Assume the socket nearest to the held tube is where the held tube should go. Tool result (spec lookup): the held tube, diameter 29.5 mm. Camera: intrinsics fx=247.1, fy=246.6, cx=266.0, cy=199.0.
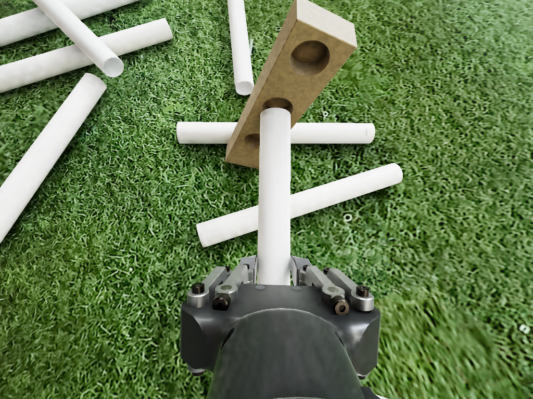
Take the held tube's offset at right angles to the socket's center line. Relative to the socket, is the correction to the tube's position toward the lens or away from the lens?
Toward the lens
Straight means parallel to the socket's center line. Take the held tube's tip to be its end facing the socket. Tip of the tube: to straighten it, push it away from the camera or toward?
Away
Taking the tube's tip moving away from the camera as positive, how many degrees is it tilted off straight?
-13.5°
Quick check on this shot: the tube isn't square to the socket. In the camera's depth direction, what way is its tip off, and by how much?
Toward the camera, 13.5°
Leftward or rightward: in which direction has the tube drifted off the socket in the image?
Leftward
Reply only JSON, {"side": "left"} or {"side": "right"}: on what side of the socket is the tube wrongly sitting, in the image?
{"side": "left"}
